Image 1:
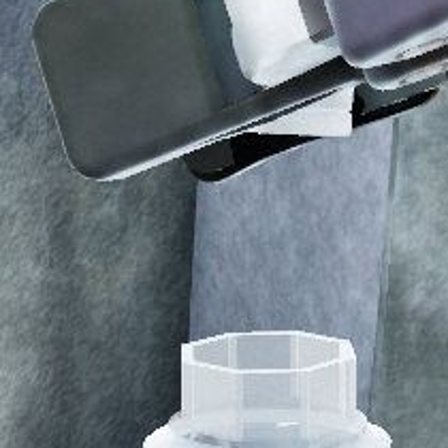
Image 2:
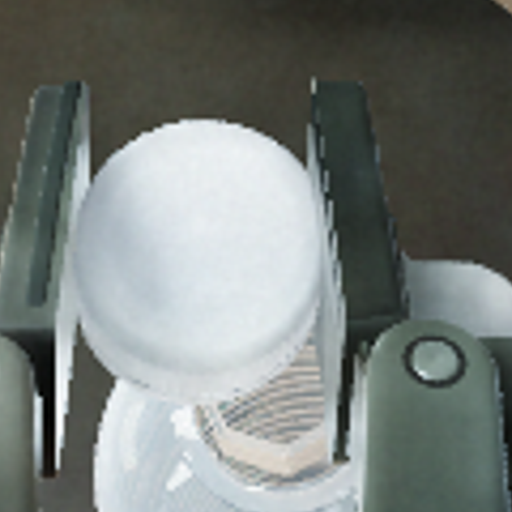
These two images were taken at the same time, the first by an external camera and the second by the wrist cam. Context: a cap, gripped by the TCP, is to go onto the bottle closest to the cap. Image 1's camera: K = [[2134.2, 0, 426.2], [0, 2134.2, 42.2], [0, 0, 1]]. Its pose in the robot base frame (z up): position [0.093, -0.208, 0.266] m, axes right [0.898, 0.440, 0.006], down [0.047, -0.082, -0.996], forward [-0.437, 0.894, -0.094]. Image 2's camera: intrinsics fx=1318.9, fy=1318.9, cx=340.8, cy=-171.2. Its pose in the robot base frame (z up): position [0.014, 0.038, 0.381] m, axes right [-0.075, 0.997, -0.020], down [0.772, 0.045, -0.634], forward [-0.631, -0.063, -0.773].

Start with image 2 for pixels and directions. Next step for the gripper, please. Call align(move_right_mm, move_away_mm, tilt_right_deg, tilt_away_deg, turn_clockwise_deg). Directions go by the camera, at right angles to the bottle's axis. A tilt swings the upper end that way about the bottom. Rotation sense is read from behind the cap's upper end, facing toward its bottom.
align(7.0, -2.8, -7, 2, 0)

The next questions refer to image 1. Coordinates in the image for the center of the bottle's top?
(267, 351)

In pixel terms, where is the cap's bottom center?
(233, 129)

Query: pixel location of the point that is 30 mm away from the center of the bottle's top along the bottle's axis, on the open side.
(266, 116)

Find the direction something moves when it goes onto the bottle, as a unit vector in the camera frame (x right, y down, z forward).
[-0.01, 1.00, 0.09]

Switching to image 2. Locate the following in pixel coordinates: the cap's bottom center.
(199, 275)

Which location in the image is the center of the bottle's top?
(278, 363)

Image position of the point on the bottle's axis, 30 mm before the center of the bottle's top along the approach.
(263, 280)

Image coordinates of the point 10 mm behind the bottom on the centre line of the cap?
(202, 242)

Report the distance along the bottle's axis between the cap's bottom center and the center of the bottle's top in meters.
0.0293 m

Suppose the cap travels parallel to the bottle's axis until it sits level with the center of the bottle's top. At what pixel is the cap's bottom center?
(222, 357)

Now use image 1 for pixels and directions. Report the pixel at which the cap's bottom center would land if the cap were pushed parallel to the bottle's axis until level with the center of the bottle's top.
(234, 363)
